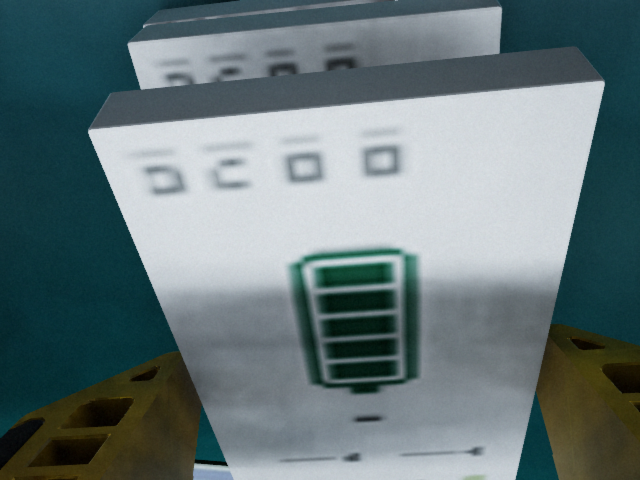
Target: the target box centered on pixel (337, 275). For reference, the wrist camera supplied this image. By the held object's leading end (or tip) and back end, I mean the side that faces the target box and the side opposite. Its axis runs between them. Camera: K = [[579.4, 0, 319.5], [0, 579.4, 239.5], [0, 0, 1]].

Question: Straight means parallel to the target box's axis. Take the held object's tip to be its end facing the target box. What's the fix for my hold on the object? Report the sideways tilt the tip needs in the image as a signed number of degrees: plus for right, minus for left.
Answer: 3.9°
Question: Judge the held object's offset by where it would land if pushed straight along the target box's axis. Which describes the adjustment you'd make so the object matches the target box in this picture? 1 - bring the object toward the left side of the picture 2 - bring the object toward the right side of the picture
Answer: 1
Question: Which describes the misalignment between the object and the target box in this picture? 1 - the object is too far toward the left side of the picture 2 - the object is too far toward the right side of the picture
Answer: 2
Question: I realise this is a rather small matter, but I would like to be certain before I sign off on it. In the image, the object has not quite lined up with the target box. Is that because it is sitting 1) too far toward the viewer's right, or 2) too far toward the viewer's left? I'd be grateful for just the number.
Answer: 1
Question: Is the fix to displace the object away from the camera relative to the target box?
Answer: Yes
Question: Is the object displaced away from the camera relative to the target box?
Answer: No
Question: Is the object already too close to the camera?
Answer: Yes
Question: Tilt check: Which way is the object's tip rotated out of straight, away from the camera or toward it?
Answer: The tip is rotated 4.7° toward the camera.
